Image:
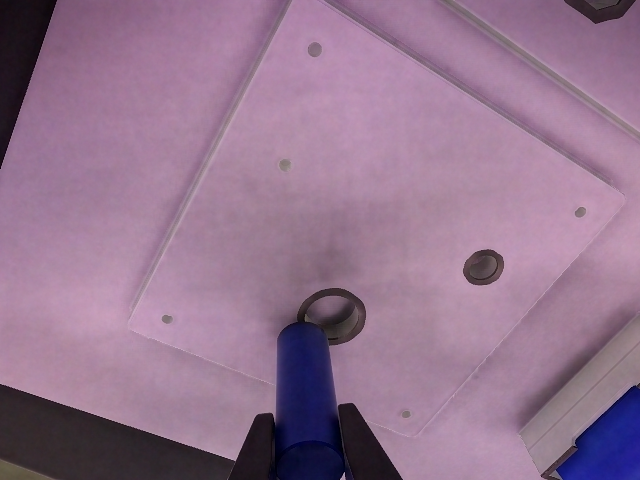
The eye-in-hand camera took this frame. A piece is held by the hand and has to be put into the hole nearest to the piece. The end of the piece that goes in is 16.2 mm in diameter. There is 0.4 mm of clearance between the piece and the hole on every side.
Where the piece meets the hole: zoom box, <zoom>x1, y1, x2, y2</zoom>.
<zoom>180, 180, 480, 480</zoom>
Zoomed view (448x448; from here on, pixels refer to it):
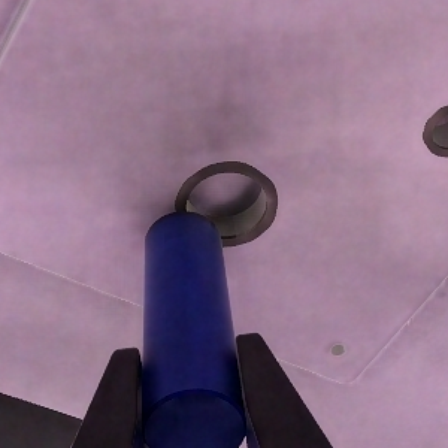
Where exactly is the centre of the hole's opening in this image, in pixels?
(226, 206)
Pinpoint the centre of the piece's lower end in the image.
(183, 242)
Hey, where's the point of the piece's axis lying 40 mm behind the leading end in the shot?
(190, 383)
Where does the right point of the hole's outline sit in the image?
(267, 202)
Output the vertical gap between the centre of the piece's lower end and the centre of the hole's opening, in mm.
2.8 mm
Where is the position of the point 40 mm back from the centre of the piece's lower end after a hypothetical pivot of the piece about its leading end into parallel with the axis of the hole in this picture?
(193, 396)
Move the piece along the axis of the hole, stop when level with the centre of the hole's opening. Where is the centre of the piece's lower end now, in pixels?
(182, 234)
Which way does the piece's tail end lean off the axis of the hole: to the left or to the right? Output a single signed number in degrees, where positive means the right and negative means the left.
0
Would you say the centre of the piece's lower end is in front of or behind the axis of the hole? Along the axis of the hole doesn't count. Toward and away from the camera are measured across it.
Behind
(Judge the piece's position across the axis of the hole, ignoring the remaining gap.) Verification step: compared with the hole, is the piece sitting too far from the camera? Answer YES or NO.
YES
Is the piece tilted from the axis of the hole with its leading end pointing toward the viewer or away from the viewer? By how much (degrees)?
Away, 4°
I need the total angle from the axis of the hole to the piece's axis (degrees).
4°
